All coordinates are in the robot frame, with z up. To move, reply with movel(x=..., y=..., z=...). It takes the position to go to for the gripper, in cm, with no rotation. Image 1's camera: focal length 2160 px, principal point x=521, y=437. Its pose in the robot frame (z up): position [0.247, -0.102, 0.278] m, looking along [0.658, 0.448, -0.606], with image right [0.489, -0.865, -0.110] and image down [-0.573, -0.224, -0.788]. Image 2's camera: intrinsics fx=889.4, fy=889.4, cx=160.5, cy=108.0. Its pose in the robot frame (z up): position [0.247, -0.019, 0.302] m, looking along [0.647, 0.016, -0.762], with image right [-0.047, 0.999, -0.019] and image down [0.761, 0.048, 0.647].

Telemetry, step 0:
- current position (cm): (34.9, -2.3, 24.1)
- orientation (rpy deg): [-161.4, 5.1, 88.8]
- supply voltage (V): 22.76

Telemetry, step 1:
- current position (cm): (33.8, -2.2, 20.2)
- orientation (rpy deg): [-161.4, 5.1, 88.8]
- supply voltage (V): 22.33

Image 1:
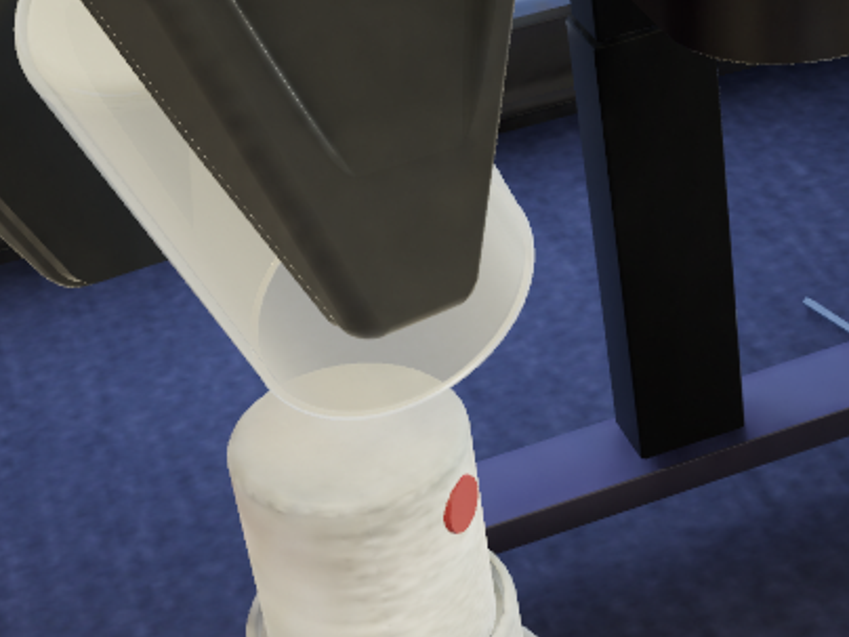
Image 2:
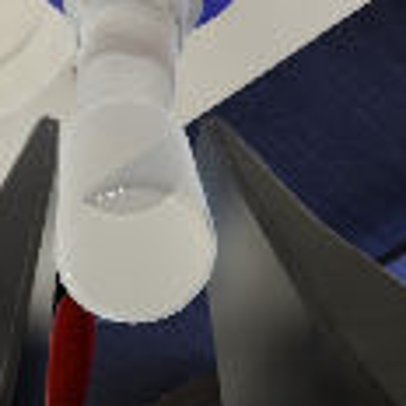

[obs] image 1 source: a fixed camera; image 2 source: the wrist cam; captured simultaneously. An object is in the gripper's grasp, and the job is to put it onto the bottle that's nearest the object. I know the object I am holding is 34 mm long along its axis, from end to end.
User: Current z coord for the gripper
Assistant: 20.2
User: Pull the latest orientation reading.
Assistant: [-161.4, 5.1, 88.8]
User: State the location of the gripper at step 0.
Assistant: (34.9, -2.3, 24.1)
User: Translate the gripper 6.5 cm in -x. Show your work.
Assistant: Now at (33.8, -2.2, 20.2)
Move by (-6.5, 0.0, 0.0)
x: 33.8 - 6.5 = 27.3
y: -2.2 + 0.0 = -2.2
z: 20.2 + 0.0 = 20.2
Final answer: movel(x=27.3, y=-2.2, z=20.2)
